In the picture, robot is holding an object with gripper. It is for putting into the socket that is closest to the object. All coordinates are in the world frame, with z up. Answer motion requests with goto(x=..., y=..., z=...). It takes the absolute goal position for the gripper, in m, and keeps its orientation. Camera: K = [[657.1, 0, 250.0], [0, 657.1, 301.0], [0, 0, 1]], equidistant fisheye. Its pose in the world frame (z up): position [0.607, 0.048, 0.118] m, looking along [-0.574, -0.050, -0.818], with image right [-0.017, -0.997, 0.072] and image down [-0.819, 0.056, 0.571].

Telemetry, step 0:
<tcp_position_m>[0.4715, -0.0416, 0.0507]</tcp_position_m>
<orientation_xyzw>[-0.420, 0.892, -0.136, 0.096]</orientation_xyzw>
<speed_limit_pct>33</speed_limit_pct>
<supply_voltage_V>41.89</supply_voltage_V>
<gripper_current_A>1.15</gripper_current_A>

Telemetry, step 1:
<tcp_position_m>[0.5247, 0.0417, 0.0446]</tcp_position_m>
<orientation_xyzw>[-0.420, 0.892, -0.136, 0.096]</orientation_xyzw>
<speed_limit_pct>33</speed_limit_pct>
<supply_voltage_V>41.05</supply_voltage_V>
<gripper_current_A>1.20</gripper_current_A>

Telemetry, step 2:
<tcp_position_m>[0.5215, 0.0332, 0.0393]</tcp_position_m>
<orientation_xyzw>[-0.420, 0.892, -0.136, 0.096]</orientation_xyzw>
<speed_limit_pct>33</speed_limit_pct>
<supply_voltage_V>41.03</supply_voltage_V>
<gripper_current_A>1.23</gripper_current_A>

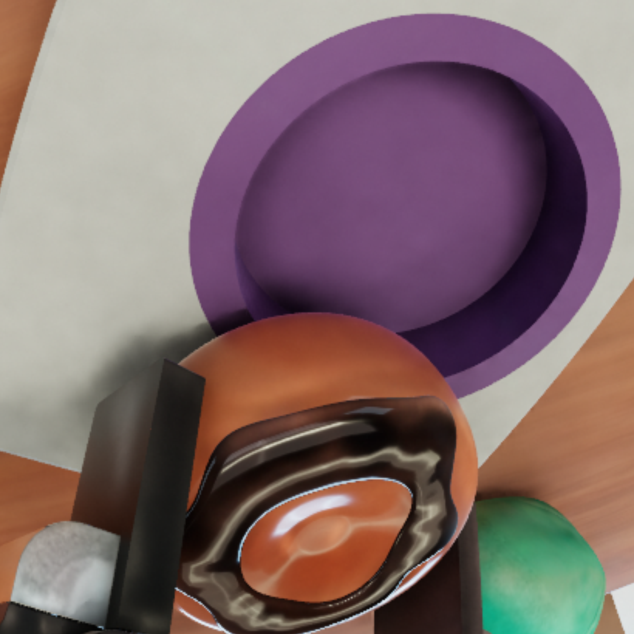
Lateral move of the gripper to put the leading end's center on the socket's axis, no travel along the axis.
goto(x=0.5584, y=0.0099, z=0.0393)
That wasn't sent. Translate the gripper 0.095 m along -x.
goto(x=0.4265, y=0.0332, z=0.0393)
